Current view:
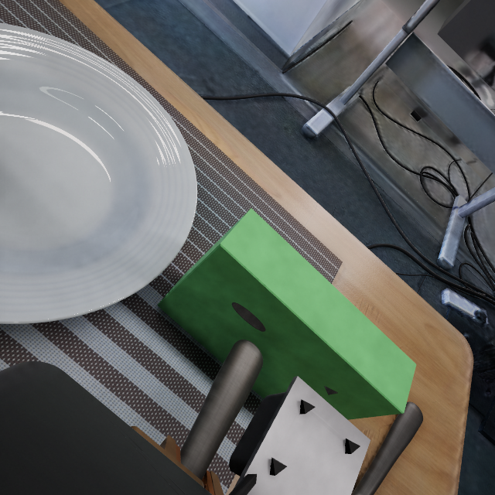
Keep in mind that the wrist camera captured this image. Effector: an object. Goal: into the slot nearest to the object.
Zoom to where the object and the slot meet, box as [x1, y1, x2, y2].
[130, 260, 360, 490]
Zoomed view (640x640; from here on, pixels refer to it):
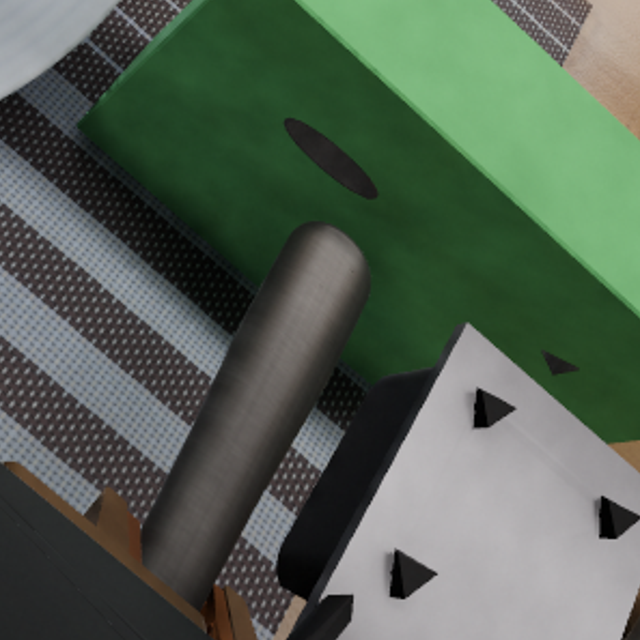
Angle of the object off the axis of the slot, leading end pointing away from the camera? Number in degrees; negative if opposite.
10.4
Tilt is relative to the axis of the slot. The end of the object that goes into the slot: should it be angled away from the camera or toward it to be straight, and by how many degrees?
Toward the camera, 10.4°
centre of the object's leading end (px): (345, 236)
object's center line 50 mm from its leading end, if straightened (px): (205, 465)
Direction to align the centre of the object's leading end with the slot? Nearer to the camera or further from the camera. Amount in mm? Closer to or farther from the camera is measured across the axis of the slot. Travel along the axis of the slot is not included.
nearer, 3.2 mm
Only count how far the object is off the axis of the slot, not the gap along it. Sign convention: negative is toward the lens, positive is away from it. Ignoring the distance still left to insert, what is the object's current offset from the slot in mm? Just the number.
3.2
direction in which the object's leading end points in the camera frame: [0.39, -0.51, 0.77]
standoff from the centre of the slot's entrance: 11.0 mm
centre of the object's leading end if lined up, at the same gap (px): (303, 199)
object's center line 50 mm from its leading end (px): (228, 454)
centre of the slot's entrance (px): (330, 158)
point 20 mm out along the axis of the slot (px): (280, 234)
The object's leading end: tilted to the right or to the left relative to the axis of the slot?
left
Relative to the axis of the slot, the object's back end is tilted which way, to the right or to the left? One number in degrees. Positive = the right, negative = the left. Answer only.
2.4
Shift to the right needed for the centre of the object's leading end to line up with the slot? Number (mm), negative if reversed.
-10.7
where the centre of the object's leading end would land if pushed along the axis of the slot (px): (370, 195)
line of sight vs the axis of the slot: 58.6°
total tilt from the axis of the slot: 10.6°
